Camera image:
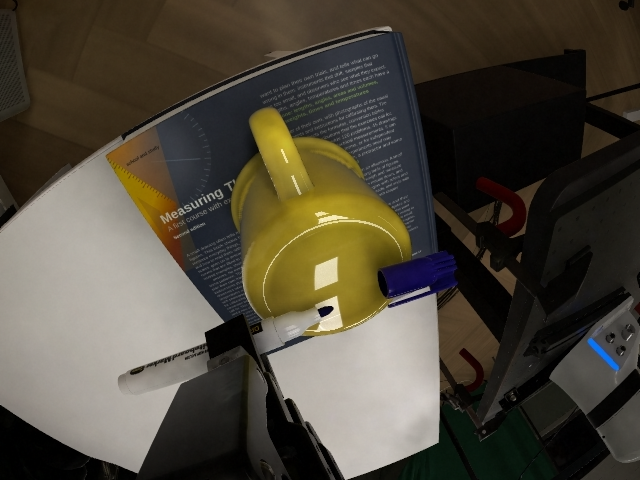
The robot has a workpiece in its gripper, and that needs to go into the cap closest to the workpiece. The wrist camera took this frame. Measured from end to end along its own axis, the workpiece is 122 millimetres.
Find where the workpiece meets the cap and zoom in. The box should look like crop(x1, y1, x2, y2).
crop(300, 200, 470, 370)
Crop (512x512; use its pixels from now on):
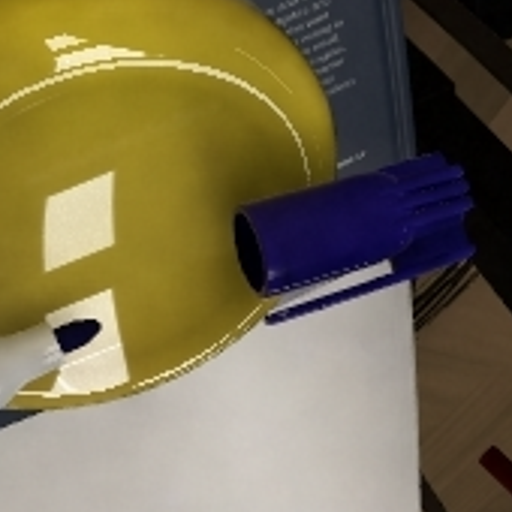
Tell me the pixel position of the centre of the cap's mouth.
[248, 252]
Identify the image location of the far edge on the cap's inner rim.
[238, 255]
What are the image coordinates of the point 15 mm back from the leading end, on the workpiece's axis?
[13, 360]
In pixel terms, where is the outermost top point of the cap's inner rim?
[238, 212]
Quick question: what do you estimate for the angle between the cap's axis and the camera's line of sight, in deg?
74 degrees
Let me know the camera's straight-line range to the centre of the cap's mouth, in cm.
15.5 cm
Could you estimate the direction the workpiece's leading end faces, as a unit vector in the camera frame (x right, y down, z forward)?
[0.92, -0.38, 0.10]
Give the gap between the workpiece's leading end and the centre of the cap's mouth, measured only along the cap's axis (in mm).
25 mm
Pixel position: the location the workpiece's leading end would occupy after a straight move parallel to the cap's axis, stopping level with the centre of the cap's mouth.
[251, 283]
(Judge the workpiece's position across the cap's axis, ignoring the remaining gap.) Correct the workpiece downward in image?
No
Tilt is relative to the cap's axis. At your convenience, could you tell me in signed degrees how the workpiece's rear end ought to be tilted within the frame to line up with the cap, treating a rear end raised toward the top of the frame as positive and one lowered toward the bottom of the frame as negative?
+9°
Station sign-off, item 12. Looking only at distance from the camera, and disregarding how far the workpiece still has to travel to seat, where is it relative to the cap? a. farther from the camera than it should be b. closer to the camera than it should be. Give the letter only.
a
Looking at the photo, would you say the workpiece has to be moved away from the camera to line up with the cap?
No
